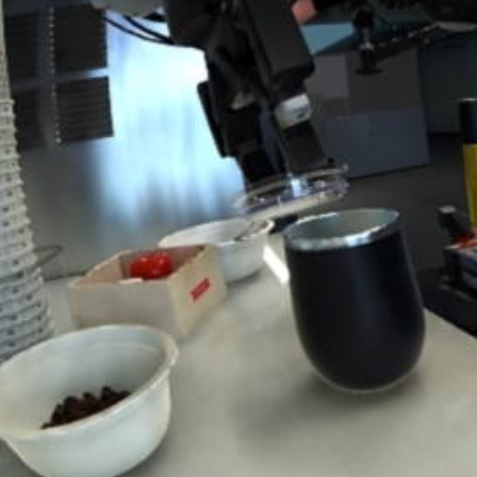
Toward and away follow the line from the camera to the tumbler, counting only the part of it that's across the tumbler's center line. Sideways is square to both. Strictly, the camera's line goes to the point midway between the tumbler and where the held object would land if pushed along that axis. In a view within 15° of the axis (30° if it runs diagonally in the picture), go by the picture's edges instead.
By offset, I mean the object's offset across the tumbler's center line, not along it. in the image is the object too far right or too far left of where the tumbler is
too far left

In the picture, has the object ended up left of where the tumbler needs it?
Yes

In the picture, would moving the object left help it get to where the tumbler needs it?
No

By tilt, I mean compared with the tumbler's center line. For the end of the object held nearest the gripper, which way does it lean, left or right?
left

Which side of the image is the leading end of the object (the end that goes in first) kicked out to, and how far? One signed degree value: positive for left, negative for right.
-7°

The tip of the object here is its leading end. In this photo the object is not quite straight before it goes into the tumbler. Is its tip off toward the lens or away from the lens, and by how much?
Toward the lens, 14°

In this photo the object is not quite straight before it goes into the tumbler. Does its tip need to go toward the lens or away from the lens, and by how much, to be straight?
Away from the lens, 14°
